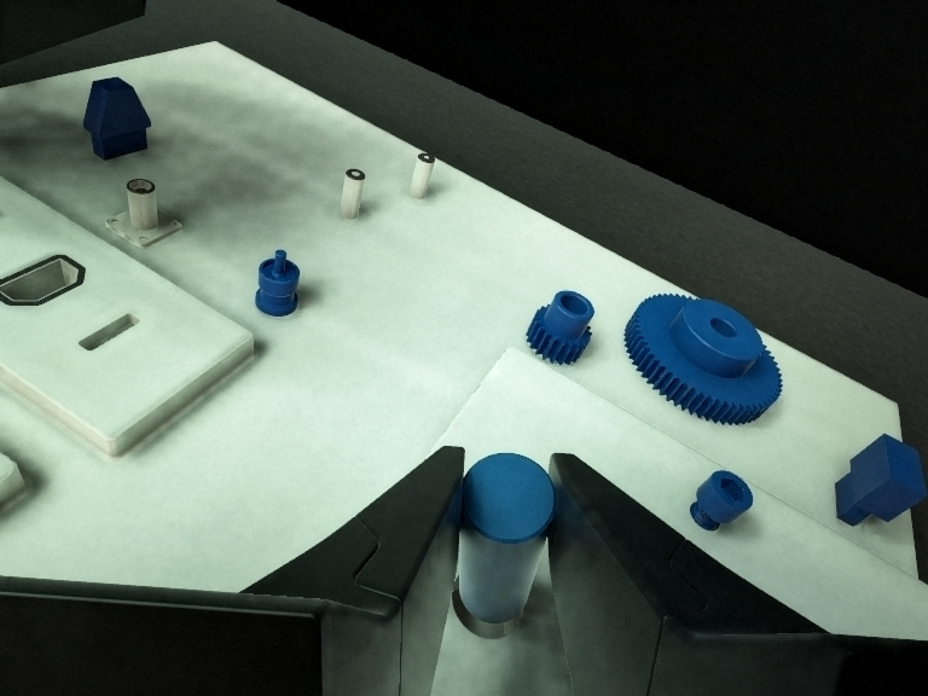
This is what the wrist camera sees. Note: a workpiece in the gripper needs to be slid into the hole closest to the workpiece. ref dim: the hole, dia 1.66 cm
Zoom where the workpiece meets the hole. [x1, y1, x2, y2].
[450, 400, 720, 670]
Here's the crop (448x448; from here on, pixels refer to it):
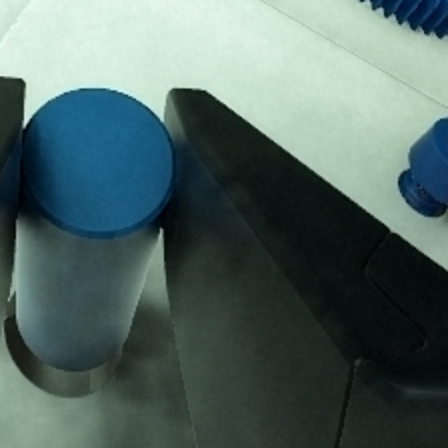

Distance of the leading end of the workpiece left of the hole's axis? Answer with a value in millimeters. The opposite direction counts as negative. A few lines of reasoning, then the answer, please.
Bottom at (73,310), hole at (64,331)
Gap along the axis ≈ 3.0 mm
Pushed straight in, it lands at (66,320)
Its miss has a component of 2.9 px right
Scale that way ≈ 6.97 px/mm
Offset = 2.9 / 6.97 = 0.4 mm
Answer: -0.4

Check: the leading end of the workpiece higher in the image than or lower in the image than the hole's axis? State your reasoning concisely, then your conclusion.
Bottom at (73,310), hole at (64,331)
Gap along the axis ≈ 3.0 mm
Pushed straight in, it lands at (66,320)
Its miss has a component of 12.1 px up in the image
Scale that way ≈ 7.25 px/mm
Offset = 12.1 / 7.25 = 1.7 mm
Answer: higher

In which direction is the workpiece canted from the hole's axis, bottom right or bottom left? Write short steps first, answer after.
Bottom at (73,310)
30 mm back along its center line: (86,229)
If it were straight, that would be at (152,202)
The difference has a component of 65.7 px left
At about 8.33 px/mm, that's 65.7 / 8.33 = 7.9 mm
Its tail end leans asin(7.9 / 30) = 15° that way, so its bottom points right
Answer: right

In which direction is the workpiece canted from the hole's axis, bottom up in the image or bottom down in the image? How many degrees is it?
up, 7°

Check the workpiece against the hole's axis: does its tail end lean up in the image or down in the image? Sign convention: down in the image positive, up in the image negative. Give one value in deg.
+7

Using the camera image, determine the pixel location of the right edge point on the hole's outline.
(122,338)

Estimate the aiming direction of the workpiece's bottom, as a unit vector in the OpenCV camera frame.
[-0.01, 0.62, 0.79]

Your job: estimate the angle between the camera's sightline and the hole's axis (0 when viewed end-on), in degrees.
29°
